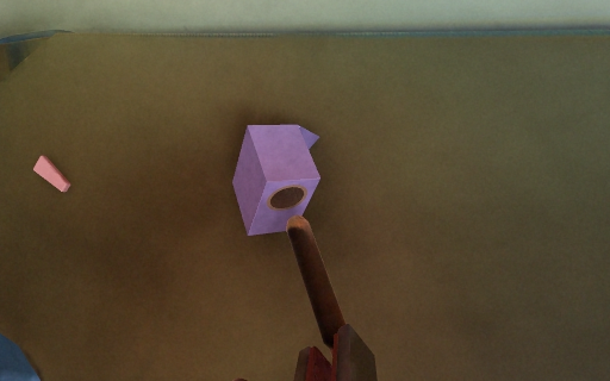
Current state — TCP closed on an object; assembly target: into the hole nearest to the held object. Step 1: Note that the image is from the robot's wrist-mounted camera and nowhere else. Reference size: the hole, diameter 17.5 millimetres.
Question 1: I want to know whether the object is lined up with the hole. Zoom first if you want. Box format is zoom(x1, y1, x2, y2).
zoom(220, 140, 380, 300)
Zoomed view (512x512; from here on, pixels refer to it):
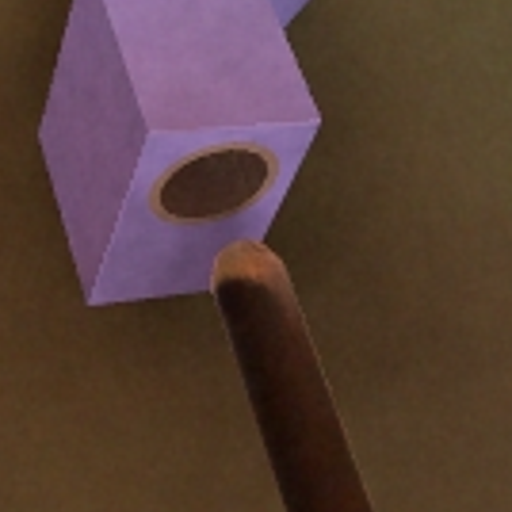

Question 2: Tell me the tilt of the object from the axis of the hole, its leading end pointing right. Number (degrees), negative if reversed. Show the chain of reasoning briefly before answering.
Leading end at (239, 253)
30 mm back along its center line: (300, 428)
If it were straight, that would be at (303, 427)
The difference has a component of 3.1 px left
At about 7.08 px/mm, that's 3.1 / 7.08 = 0.4 mm
Its back end leans asin(0.4 / 30) = 1° that way, so its leading end points right
Answer: 1

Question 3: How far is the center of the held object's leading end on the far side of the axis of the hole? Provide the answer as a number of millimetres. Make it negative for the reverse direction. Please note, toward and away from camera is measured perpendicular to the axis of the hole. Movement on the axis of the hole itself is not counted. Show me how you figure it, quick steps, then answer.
Leading end at (239, 253), hole at (214, 184)
Gap along the axis ≈ 9.7 mm
Pushed straight in, it lands at (220, 202)
Its miss has a component of 18.8 px away from the camera
Scale that way ≈ 3.39 px/mm
Offset = 18.8 / 3.39 = 5.5 mm
Answer: 5.5
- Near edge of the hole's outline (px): (203, 155)
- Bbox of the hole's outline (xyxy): [159, 149, 268, 218]
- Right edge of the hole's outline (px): (268, 165)
